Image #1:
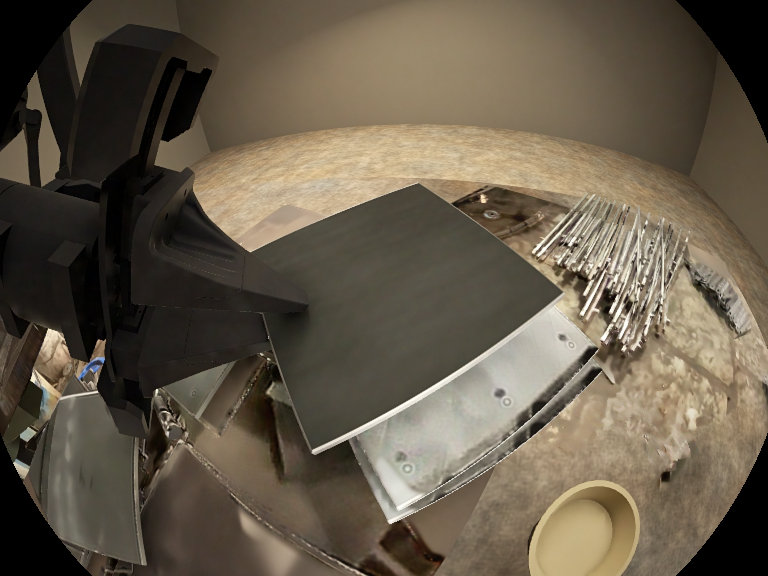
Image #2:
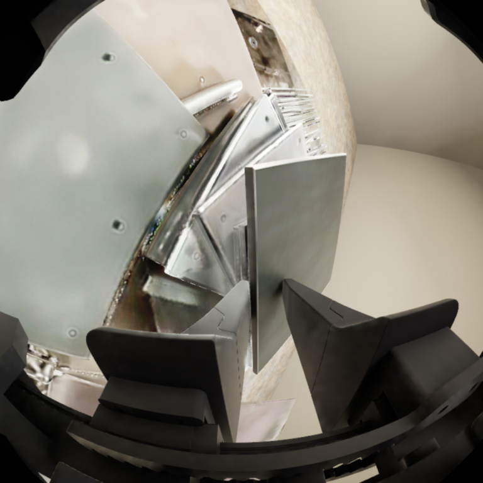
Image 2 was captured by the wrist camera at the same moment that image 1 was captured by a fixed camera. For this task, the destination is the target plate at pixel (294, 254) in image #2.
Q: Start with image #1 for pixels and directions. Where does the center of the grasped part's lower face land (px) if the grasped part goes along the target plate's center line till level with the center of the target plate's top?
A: (386, 296)

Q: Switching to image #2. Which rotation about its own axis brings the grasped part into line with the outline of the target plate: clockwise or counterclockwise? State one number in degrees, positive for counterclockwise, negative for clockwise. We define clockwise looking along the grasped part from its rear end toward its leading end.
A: 0

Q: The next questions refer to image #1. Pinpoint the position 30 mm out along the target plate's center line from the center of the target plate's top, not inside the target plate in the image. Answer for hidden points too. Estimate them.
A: (429, 257)

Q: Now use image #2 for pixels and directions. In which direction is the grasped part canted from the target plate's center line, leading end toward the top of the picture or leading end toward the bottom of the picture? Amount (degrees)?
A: up, 3°

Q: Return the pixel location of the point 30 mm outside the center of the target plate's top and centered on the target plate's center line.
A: (330, 264)

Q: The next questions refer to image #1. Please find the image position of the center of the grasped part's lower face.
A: (384, 273)

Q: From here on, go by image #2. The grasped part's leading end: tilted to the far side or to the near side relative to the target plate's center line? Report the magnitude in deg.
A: far side, 3°

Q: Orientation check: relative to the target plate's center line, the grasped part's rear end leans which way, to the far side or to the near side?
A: near side

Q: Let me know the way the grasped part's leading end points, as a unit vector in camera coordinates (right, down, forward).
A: [-0.76, -0.26, 0.59]

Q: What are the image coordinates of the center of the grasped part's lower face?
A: (308, 252)

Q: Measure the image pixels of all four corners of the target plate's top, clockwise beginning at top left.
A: (243, 226), (321, 181), (314, 266), (252, 349)

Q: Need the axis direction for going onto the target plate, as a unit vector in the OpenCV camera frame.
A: [-0.80, -0.21, 0.56]

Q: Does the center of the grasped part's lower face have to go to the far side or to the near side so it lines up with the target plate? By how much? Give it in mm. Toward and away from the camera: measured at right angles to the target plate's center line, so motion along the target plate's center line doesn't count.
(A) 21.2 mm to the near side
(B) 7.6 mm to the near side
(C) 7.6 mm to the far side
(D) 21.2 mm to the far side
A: D

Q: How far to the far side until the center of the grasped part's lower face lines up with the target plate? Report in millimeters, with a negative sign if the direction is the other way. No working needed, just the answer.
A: 21.2

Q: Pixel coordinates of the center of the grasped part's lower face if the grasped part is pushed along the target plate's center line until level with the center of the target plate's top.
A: (285, 247)

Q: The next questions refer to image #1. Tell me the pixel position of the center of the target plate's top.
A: (426, 302)

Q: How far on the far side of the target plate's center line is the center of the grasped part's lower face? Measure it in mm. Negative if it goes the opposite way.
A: 3.9

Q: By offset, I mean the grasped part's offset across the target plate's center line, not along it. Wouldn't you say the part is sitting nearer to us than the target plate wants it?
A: No
